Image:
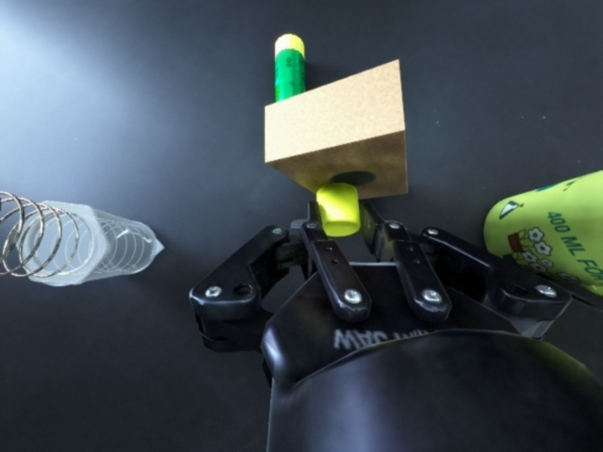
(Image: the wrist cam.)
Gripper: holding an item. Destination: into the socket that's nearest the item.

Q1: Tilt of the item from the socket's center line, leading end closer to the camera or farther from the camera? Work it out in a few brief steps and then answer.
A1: If it were straight, the item would be seen about 75° from end-on
It's seen about 58° from end-on
Its back end leans 75 - 58 = 17° closer to the camera, so its leading end points farther from the camera
Answer: Farther
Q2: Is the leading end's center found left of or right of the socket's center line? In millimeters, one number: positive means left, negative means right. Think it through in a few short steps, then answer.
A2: Leading end at (336, 194), socket at (352, 179)
Gap along the axis ≈ 5.8 mm
Pushed straight in, it lands at (336, 186)
Its miss has a component of 16.1 px left
Scale that way ≈ 1.38 px/mm
Offset = 16.1 / 1.38 = 11.7 mm
Answer: 11.7
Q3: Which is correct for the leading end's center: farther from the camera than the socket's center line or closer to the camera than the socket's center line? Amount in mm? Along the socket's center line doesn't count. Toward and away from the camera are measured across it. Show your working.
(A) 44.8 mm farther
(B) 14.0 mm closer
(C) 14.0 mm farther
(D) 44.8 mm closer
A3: Leading end at (336, 194), socket at (352, 179)
Gap along the axis ≈ 5.8 mm
Pushed straight in, it lands at (336, 186)
Its miss has a component of 5.9 px farther from the camera
Scale that way ≈ 0.42 px/mm
Offset = 5.9 / 0.42 = 14.0 mm
Answer: C
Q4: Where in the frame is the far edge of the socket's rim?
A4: (351, 186)
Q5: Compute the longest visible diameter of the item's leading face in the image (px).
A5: 41 px
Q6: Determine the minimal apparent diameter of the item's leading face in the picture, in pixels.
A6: 21 px
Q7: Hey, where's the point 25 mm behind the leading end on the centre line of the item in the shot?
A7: (338, 223)
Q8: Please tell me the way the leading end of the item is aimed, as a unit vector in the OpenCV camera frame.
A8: [0.01, -0.91, 0.41]
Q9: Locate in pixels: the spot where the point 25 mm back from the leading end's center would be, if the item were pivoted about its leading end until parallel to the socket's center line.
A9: (338, 226)
